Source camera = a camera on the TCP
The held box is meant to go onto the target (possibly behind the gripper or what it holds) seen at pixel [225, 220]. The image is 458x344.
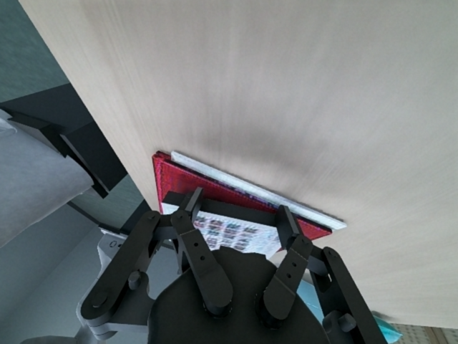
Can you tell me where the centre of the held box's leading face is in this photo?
(224, 225)
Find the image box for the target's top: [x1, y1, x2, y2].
[150, 155, 333, 257]
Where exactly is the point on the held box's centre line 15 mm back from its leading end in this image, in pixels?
(222, 236)
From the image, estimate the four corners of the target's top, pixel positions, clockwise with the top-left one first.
(150, 155), (333, 233), (267, 257), (159, 212)
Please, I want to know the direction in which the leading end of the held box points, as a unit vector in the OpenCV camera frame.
[0.13, -0.65, 0.75]
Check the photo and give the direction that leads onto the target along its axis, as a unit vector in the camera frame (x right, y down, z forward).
[0.27, -0.69, 0.67]
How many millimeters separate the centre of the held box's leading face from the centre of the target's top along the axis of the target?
15 mm
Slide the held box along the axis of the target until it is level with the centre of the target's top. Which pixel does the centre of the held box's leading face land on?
(227, 215)
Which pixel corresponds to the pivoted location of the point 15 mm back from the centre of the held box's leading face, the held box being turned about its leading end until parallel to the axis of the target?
(221, 236)
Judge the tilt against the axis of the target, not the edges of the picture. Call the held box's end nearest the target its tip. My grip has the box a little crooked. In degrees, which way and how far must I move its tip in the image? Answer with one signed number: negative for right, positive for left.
-7°
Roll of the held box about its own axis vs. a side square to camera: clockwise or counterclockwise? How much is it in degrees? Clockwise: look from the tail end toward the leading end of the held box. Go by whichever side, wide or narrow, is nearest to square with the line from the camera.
Clockwise, 4°
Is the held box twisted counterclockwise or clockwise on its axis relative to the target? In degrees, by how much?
Counterclockwise, 9°
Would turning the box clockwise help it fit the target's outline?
Yes.
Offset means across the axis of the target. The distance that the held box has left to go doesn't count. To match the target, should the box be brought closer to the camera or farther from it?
Farther
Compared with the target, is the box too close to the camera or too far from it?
Too close
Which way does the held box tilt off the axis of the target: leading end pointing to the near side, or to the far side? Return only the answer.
Far side
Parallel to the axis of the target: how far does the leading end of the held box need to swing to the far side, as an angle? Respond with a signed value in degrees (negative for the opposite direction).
-6
